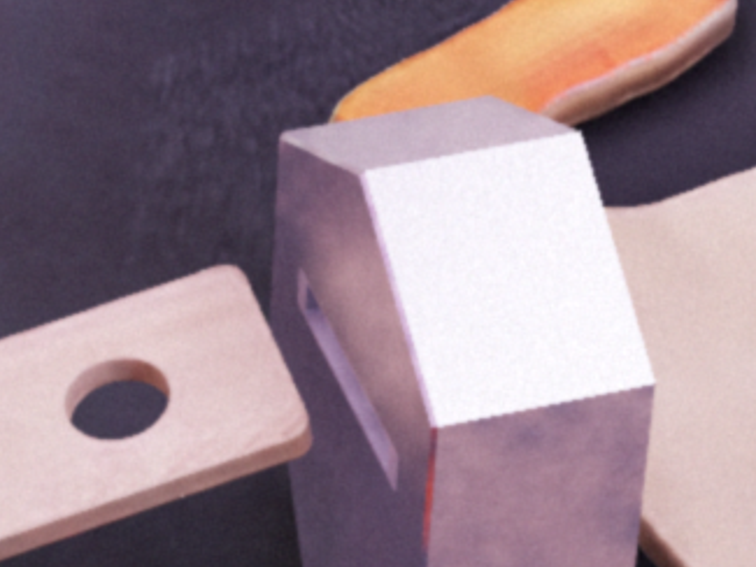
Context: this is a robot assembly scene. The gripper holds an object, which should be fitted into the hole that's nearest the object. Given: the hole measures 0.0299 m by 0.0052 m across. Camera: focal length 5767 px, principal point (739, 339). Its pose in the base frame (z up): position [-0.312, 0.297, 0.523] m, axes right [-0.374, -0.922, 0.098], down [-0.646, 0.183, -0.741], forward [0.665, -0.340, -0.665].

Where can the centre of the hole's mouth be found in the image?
(346, 377)
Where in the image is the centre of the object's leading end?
(278, 353)
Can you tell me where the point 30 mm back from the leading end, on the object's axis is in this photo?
(40, 436)
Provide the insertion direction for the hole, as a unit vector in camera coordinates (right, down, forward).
[0.92, -0.18, 0.34]
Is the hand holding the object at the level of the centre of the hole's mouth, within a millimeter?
no
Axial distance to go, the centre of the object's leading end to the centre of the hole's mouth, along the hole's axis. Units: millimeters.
6.0 mm
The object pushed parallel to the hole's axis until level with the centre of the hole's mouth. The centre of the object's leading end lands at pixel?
(326, 344)
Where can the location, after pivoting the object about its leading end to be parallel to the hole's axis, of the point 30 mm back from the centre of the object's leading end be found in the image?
(37, 400)
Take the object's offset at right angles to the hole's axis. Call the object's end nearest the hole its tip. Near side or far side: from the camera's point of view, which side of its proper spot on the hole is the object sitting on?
Far side
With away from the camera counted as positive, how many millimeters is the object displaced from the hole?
6.0 mm
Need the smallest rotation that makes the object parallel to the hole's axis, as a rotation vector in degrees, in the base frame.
[12, 0, 1]
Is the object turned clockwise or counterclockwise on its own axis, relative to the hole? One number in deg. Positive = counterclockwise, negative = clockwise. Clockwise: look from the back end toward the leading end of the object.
-5.2
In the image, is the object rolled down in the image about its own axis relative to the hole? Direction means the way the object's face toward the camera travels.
yes
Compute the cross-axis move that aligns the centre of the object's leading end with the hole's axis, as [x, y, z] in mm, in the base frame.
[-7.3, 0.0, 1.1]
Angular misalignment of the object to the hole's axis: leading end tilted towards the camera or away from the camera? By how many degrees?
towards, 8.7°
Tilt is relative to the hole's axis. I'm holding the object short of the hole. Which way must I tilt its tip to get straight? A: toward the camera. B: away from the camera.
B
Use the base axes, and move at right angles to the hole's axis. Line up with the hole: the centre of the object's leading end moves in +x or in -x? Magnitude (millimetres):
-x, 7.3 mm
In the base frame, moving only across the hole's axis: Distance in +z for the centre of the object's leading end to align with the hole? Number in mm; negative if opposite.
1.1
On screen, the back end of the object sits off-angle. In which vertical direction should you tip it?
Up
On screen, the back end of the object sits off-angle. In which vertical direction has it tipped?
Down
